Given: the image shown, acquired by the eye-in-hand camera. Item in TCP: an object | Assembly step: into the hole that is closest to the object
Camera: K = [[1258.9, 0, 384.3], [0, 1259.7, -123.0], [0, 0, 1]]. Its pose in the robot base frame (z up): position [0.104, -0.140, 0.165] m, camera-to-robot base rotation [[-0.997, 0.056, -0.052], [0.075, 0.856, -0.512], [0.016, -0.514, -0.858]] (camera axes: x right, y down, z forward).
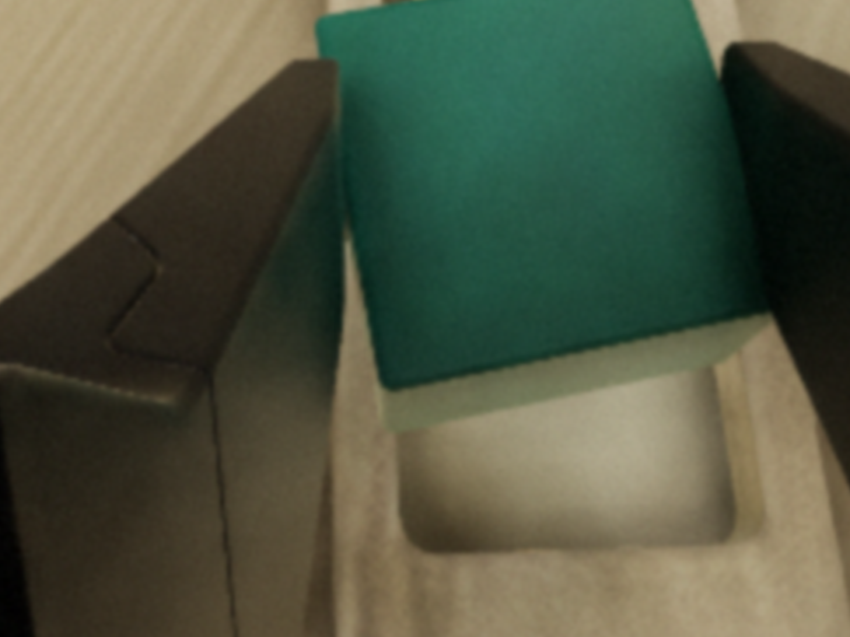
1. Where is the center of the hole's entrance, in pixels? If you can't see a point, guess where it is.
(567, 355)
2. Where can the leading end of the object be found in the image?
(517, 231)
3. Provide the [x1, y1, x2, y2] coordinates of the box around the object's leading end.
[324, 55, 731, 437]
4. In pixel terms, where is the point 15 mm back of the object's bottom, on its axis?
(531, 185)
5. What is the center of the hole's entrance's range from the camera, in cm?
15.5 cm
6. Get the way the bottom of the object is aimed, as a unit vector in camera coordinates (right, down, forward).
[0.00, 0.52, 0.86]
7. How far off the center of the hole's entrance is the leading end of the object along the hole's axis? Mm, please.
Hard to tell when looking along the axis: roughly 23 to 39 mm. A look from the side would settle it.
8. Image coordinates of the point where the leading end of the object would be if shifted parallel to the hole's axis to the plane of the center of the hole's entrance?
(494, 290)
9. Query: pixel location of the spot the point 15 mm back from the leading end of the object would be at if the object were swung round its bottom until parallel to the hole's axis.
(534, 186)
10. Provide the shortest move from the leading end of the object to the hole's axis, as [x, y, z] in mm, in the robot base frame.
[-7.5, 7.7, 0.0]
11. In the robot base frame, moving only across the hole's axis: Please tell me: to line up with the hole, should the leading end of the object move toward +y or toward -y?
+y
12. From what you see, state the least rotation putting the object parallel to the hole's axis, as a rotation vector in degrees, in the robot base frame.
[0, -1, 0]
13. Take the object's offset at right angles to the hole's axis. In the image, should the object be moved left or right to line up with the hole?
Right
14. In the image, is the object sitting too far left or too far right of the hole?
Left
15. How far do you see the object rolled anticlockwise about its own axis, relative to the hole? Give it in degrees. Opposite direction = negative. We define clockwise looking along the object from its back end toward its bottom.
9
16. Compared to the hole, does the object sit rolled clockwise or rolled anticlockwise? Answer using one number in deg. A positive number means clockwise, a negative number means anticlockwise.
-9
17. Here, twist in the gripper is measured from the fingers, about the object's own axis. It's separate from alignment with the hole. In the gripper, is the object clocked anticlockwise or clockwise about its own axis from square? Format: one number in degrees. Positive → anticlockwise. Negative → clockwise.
9
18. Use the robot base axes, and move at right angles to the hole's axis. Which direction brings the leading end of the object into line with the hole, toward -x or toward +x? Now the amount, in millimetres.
7 mm -x
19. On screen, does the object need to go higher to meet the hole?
No
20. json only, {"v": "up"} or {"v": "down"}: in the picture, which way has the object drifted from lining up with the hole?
{"v": "up"}
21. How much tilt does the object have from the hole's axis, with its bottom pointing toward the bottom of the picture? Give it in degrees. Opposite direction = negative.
0
